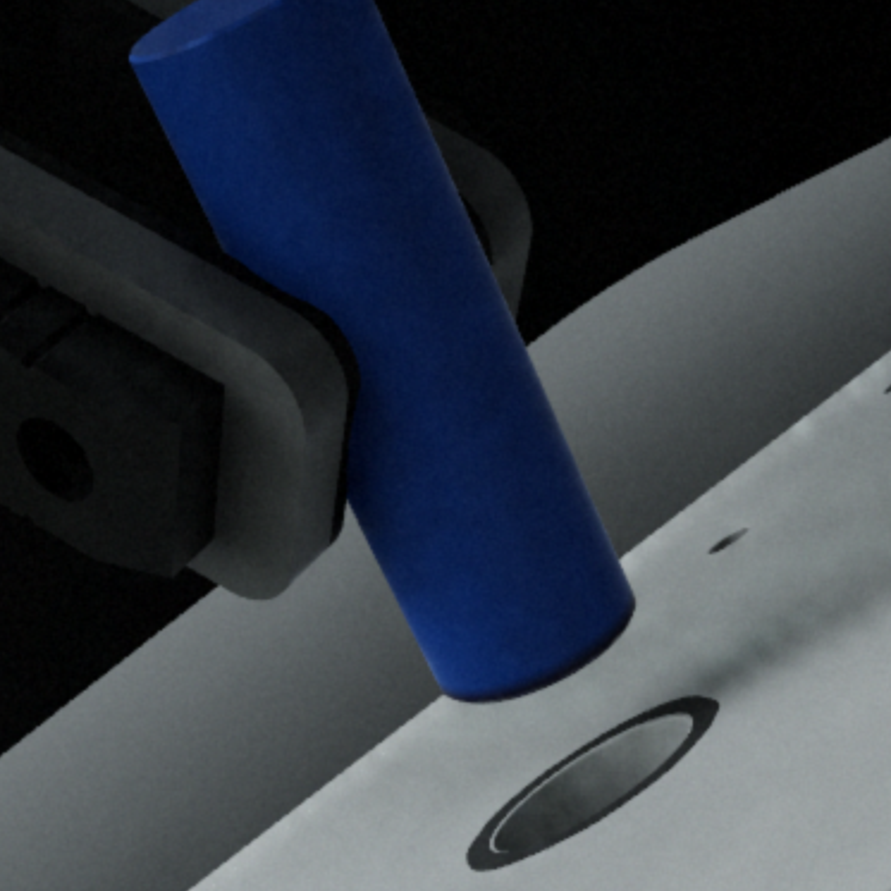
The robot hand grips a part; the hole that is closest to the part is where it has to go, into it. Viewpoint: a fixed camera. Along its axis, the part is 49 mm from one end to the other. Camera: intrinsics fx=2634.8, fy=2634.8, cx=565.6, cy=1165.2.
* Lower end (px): (539, 647)
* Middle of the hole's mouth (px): (589, 782)
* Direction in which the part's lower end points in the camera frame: [0.39, 0.75, 0.54]
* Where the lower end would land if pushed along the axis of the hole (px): (602, 746)
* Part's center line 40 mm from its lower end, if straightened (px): (232, 159)
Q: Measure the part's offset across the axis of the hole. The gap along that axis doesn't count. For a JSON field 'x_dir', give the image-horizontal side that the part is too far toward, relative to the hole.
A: right
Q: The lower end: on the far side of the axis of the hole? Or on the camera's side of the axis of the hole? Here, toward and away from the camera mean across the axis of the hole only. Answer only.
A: Far side
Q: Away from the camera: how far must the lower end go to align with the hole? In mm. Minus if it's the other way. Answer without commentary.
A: -7
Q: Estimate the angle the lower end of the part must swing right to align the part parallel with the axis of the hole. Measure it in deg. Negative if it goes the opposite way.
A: 7
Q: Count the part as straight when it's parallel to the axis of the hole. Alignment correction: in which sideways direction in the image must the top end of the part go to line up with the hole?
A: Left
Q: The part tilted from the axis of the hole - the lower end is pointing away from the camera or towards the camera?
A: Away
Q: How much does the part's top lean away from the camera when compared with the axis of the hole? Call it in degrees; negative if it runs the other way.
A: -12
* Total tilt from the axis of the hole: 13 degrees
